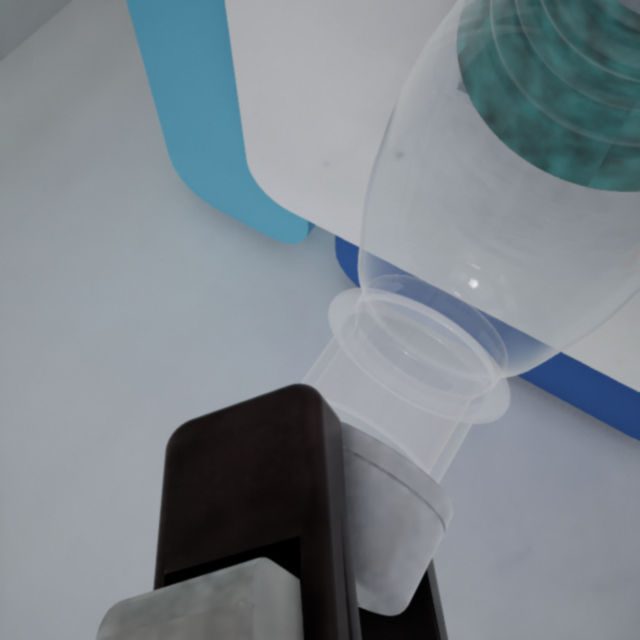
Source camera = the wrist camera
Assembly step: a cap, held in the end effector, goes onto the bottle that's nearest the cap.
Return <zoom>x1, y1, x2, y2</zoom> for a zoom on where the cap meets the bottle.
<zoom>170, 330, 450, 610</zoom>
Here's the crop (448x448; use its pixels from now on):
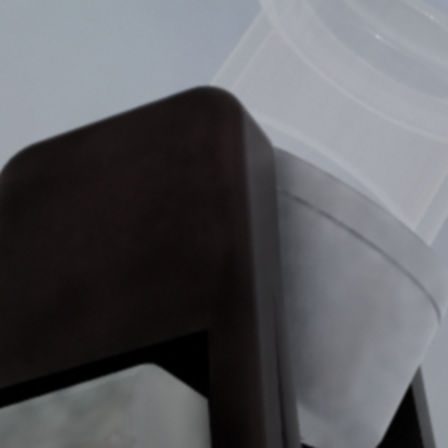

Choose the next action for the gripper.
Tilt the cap's rear end 5 degrees left, pivoting on its leading end. Then guide it straight on.
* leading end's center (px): (290, 212)
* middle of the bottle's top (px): (302, 187)
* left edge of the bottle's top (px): (188, 113)
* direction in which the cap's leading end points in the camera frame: [0.46, -0.79, 0.40]
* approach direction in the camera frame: [0.54, -0.74, 0.40]
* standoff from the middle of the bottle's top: 2.6 mm
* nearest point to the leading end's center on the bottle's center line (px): (287, 210)
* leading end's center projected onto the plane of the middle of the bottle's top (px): (304, 190)
